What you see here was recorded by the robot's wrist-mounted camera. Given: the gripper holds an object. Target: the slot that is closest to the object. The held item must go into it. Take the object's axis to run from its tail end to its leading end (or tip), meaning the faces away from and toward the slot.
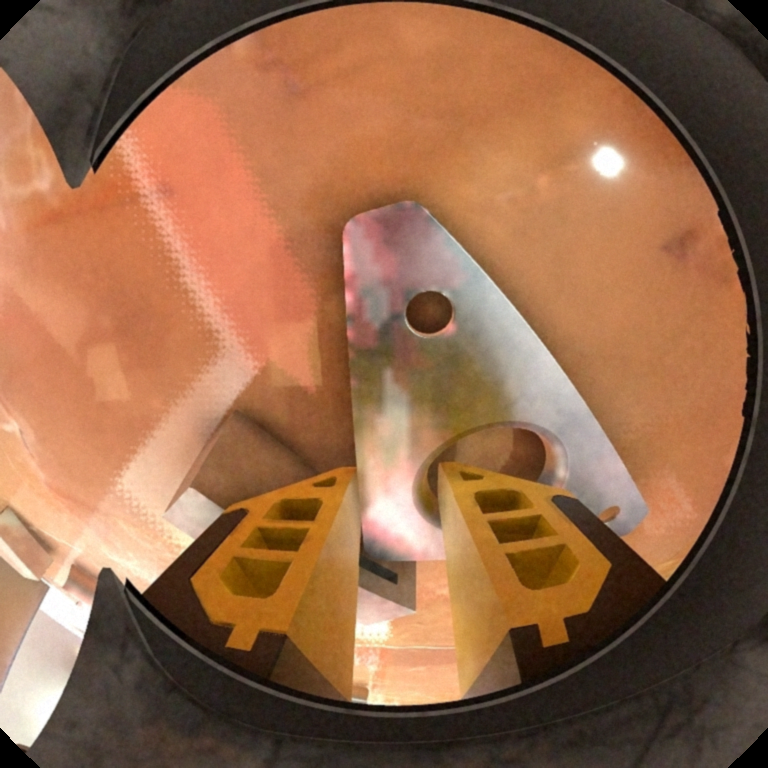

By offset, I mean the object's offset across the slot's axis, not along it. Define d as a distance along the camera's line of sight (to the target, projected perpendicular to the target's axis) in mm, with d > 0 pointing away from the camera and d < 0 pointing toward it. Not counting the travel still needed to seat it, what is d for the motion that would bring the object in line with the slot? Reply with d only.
-5.6

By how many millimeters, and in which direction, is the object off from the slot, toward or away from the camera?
5.6 mm away from the camera

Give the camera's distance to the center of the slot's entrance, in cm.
11.9 cm

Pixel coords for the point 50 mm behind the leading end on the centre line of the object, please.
[499, 480]

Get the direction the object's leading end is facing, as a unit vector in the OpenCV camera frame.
[-0.70, 0.61, 0.37]

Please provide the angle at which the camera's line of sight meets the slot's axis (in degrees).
48°

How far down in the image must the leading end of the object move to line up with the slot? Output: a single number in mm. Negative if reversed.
0.1

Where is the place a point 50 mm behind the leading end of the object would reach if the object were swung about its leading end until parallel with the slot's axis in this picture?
[504, 490]

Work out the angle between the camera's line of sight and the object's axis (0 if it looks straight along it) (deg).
51°

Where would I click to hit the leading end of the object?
[372, 554]

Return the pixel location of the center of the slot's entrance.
[360, 560]

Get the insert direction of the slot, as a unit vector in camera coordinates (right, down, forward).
[-0.72, 0.56, 0.40]

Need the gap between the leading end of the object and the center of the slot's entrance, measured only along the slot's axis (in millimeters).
1.1 mm

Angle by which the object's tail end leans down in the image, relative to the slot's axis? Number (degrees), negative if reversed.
-4

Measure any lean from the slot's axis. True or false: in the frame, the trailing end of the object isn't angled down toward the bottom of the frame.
True
